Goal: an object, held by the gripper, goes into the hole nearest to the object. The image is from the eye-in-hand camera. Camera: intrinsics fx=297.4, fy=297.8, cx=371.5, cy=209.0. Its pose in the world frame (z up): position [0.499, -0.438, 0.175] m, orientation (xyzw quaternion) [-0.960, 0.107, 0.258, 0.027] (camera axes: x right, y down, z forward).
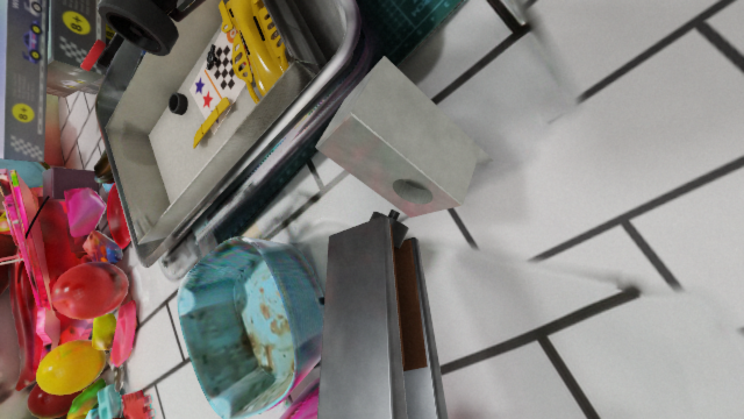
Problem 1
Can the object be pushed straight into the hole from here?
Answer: No. Tilt the object's tail end 3° right and 17° to the near side, pivoting on its leading end. Move the object 3.3 mm right and 2.2 mm to the near side. Then slide it straight in.
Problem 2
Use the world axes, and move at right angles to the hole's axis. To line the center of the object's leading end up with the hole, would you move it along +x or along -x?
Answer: +x
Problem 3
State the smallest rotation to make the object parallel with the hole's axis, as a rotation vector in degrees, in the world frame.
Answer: [-11, 11, 9]
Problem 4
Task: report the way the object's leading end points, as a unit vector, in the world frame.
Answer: [0.51, 0.79, -0.33]
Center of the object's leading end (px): (395, 211)
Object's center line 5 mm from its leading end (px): (390, 222)
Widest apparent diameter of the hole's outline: 43 px
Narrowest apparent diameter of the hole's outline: 21 px
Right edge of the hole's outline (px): (432, 200)
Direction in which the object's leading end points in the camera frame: [0.45, -0.89, 0.12]
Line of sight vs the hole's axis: 60°
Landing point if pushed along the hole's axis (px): (404, 191)
